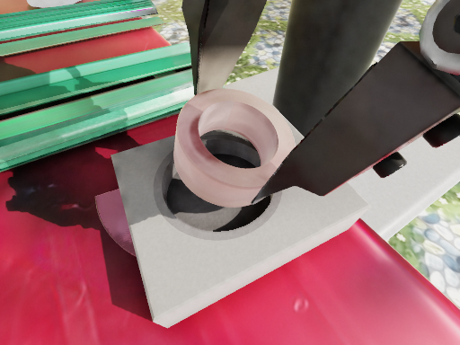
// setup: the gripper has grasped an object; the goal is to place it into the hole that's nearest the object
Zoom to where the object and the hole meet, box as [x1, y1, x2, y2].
[90, 90, 300, 300]
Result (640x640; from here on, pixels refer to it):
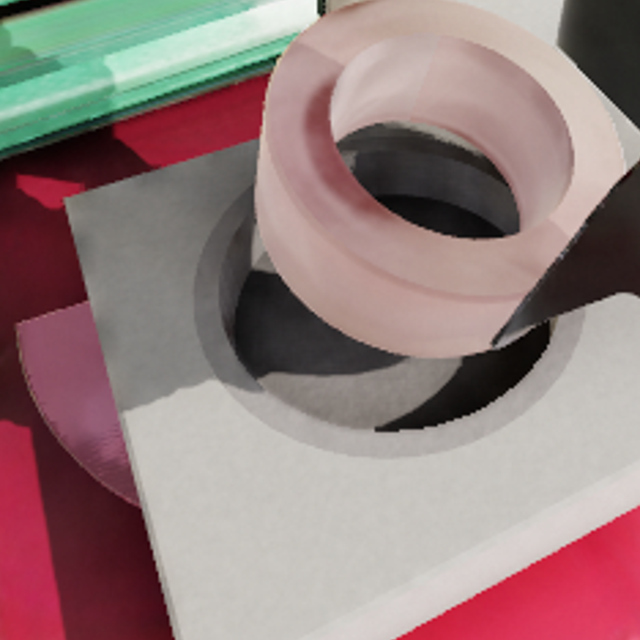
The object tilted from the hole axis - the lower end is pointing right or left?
left
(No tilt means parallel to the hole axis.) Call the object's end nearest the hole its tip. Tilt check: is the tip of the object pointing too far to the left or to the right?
left
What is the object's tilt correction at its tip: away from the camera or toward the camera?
The tip needs 8° toward the camera.
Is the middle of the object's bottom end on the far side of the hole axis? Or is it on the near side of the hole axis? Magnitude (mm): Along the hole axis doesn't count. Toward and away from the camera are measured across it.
far side, 5.2 mm
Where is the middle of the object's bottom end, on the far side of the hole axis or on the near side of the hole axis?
far side
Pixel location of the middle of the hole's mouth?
[391, 270]
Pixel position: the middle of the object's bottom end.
[419, 207]
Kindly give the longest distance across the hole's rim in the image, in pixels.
344 px
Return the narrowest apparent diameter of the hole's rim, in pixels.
279 px
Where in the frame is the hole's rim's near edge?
[390, 431]
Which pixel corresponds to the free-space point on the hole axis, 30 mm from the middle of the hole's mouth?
[385, 95]
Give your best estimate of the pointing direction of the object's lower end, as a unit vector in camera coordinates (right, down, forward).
[-0.26, 0.48, 0.84]
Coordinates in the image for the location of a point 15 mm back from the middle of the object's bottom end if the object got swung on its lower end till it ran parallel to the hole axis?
[420, 120]
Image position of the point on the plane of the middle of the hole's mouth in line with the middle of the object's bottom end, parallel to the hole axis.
[418, 239]
